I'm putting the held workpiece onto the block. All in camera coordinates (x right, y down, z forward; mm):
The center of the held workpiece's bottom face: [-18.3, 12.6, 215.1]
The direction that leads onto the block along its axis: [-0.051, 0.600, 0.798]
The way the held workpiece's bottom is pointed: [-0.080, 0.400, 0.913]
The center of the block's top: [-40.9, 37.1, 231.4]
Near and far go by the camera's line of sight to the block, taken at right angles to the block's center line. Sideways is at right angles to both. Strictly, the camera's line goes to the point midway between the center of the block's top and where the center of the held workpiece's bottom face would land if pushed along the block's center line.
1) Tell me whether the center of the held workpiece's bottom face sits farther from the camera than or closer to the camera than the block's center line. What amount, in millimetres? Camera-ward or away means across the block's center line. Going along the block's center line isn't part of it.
6.0 mm farther
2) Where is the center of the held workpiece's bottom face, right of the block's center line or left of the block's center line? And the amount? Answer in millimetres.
22.6 mm right
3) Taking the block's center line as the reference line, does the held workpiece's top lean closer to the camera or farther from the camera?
closer
